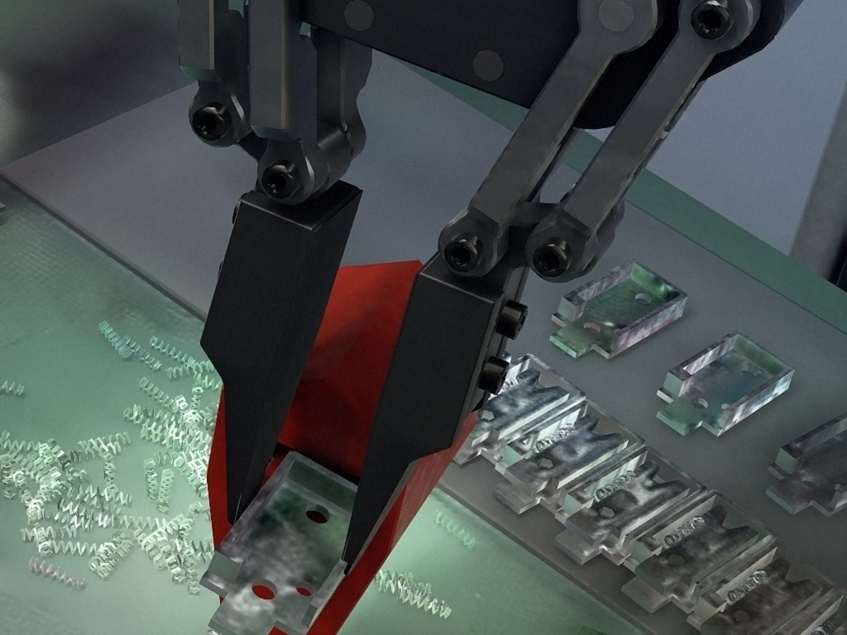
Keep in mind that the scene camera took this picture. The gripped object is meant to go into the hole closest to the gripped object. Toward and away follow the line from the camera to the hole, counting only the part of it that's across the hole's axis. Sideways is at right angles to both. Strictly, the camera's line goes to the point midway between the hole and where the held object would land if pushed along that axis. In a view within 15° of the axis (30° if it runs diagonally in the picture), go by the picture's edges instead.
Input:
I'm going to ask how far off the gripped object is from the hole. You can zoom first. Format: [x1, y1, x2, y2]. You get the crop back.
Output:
[150, 275, 510, 635]
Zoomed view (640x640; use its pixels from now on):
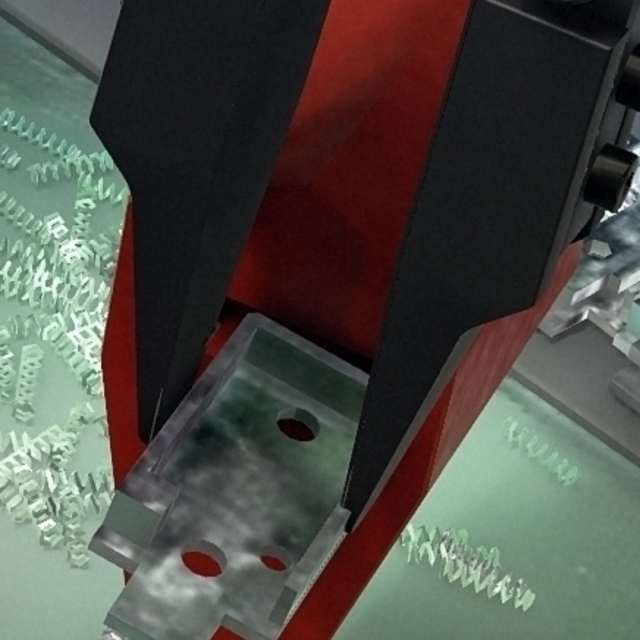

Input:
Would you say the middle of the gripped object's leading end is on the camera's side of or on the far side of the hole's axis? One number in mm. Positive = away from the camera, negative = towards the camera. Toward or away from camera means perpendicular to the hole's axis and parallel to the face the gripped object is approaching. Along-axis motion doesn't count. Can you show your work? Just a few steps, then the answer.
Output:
Leading end at (326, 379), hole at (275, 350)
Gap along the axis ≈ 4.7 mm
Pushed straight in, it lands at (346, 351)
Its miss has a component of 41.3 px towards the camera
Scale that way ≈ 7.62 px/mm
Offset = 41.3 / 7.62 = 5.4 mm
Answer: -5.4

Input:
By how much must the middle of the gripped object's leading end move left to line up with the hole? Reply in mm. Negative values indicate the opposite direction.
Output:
5.6

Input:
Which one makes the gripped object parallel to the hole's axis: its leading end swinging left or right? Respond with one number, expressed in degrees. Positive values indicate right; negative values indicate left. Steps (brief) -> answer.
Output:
Leading end at (326, 379)
30 mm back along its center line: (192, 570)
If it were straight, that would be at (189, 570)
The difference has a component of 2.5 px right
At about 11.31 px/mm, that's 2.5 / 11.31 = 0.2 mm
Its back end leans asin(0.2 / 30) = 0° that way
Answer: 0

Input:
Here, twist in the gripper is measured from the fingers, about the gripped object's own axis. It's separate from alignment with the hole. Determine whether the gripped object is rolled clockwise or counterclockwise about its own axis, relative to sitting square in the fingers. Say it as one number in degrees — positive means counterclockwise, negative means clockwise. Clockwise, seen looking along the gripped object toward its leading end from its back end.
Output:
-8

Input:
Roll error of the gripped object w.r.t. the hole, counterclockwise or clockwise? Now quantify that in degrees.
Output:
Clockwise, 9 degrees

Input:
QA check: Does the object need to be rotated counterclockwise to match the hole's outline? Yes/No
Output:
Yes

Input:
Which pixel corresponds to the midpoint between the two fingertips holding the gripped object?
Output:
(259, 490)

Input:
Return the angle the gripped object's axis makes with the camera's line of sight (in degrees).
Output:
43 degrees

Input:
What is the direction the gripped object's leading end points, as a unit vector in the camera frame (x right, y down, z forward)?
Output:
[0.37, -0.50, 0.78]

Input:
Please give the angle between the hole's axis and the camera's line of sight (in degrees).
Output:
44 degrees
